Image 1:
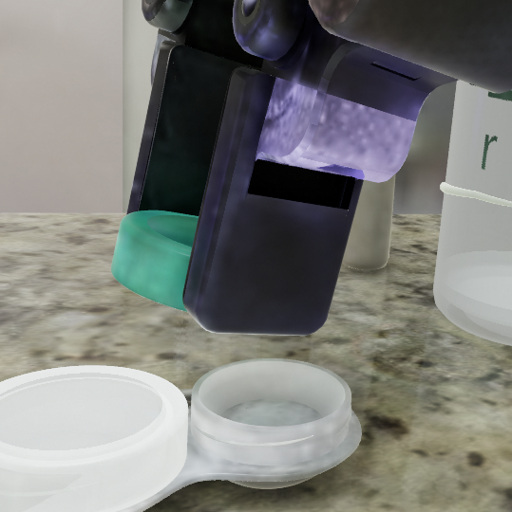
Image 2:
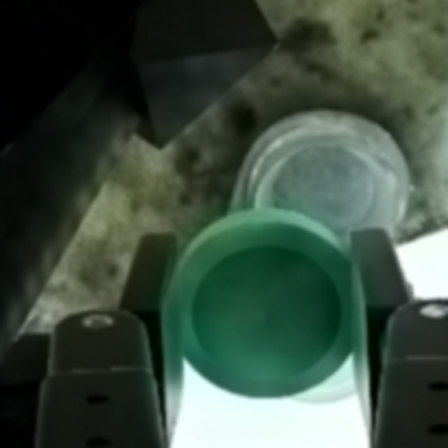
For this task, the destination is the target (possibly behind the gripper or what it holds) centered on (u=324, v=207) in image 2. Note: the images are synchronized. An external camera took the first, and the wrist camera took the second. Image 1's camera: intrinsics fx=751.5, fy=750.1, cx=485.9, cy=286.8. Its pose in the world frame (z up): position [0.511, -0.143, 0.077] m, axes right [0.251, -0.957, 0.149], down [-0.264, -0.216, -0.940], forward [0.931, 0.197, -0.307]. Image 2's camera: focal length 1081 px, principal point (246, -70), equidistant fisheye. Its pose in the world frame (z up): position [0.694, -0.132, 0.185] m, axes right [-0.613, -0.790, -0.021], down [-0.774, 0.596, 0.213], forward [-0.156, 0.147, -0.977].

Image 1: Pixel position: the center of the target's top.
(274, 389)

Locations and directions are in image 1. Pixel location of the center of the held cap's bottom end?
(209, 287)

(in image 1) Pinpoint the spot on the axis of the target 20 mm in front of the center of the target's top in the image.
(281, 281)

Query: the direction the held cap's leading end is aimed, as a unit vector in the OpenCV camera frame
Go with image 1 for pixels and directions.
[-0.31, 0.93, 0.19]

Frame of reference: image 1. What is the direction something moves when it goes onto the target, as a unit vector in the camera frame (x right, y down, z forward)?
[-0.15, 0.94, 0.31]

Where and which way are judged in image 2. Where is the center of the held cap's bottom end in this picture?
(266, 295)

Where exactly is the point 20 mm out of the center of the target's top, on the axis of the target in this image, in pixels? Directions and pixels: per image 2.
(330, 264)

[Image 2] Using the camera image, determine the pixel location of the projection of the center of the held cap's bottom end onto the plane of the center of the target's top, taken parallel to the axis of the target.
(266, 248)

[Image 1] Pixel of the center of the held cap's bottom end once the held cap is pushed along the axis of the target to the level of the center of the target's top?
(206, 372)

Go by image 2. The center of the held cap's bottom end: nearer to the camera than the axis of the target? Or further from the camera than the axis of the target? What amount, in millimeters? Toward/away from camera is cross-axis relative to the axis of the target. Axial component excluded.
further, 8 mm

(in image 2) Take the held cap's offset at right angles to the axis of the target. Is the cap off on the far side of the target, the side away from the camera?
Yes

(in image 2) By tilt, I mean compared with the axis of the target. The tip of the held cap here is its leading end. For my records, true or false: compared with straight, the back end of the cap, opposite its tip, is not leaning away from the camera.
True

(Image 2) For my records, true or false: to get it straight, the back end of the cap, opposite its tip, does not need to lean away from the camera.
False

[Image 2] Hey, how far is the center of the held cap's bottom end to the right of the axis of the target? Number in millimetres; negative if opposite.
-11

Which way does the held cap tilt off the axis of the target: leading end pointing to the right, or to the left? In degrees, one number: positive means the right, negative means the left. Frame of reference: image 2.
-1

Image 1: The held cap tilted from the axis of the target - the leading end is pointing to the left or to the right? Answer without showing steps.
left
